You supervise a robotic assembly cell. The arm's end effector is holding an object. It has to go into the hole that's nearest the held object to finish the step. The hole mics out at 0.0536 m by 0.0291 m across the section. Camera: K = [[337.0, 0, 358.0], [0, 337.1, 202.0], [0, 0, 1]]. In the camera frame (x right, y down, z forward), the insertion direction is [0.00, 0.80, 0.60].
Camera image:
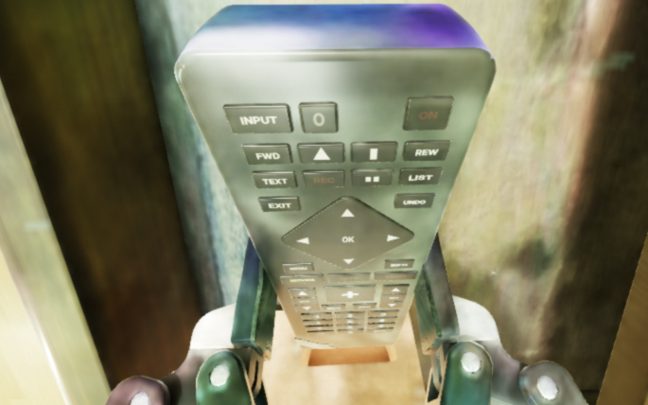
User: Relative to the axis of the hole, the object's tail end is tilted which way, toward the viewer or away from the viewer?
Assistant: Toward

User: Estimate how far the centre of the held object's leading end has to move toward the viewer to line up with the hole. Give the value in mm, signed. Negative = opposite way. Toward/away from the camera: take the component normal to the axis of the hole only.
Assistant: -0.2

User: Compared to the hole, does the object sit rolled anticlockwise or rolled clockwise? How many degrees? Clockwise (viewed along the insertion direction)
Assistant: Clockwise, 1°
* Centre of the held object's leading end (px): (348, 323)
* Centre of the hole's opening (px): (348, 340)
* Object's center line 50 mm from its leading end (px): (346, 286)
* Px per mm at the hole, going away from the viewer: 1.6
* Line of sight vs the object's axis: 18°
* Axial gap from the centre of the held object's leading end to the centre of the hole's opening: 17.3 mm
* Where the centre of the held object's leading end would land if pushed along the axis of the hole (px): (348, 340)
